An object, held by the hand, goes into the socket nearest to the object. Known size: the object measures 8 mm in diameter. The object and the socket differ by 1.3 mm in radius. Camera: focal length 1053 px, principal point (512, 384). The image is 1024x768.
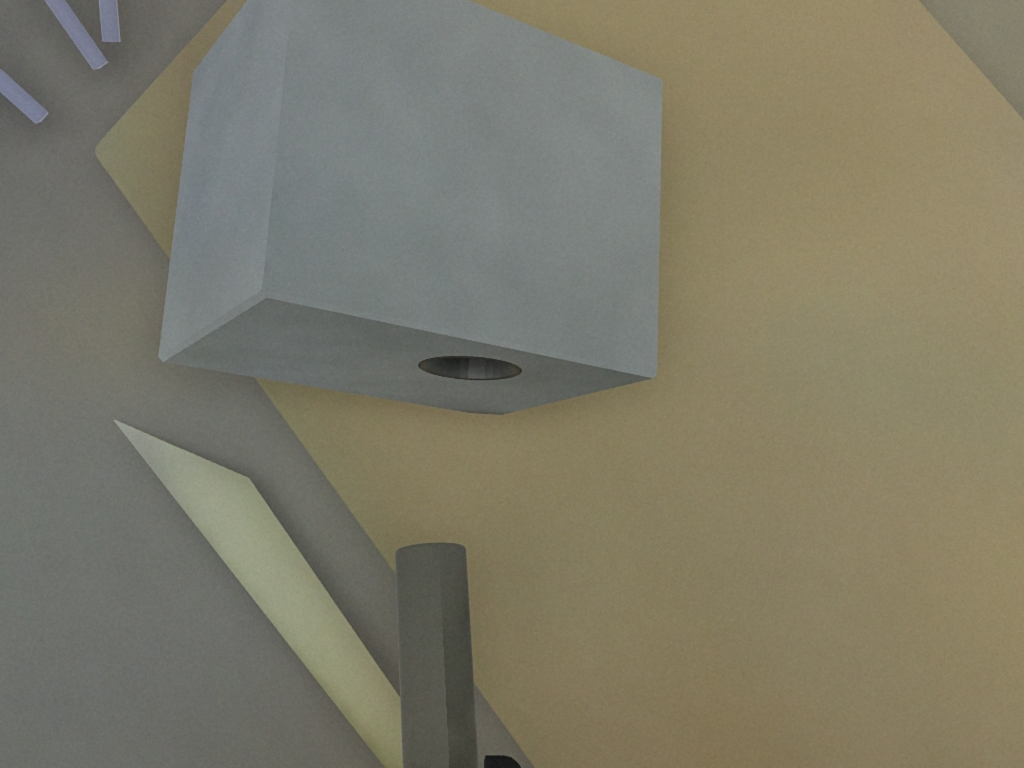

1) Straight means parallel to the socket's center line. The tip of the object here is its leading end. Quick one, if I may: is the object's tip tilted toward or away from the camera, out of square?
Away
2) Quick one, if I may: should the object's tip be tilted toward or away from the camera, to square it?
Toward
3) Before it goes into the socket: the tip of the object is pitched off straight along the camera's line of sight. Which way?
Away from the lens
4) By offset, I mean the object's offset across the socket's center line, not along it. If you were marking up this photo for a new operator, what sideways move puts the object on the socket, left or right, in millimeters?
Right, 3 mm
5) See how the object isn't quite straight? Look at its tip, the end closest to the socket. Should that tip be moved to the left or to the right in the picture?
Right
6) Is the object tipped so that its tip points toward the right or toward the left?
Its tip points toward the left.
